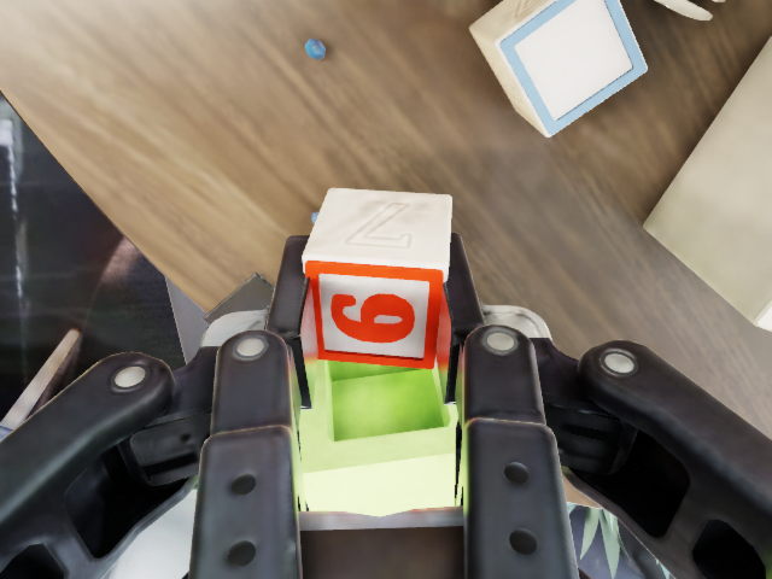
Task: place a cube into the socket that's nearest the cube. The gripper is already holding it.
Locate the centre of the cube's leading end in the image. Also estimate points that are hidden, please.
[381, 323]
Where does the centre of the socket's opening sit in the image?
[383, 384]
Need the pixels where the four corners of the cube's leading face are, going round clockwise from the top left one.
[333, 282], [442, 291], [438, 373], [309, 361]
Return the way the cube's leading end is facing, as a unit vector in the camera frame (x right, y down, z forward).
[0.00, 0.78, 0.63]
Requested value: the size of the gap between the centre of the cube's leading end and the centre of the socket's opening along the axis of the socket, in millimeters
18.7 mm
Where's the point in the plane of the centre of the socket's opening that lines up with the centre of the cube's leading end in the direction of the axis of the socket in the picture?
[385, 370]
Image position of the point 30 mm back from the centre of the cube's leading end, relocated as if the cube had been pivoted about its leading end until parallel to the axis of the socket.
[371, 229]
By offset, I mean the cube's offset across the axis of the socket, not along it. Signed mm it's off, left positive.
-0.9 mm
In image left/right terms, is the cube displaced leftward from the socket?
No
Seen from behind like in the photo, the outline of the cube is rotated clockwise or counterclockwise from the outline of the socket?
clockwise
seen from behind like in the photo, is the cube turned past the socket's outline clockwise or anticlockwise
clockwise
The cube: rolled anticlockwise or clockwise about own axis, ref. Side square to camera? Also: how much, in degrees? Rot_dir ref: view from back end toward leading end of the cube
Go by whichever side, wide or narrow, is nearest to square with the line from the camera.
Clockwise, 7°
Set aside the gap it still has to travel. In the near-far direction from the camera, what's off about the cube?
It's too far from the camera.
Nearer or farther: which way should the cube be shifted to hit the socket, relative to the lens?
Nearer
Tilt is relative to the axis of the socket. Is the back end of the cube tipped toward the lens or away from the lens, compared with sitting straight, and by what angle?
Away from the lens, 4°
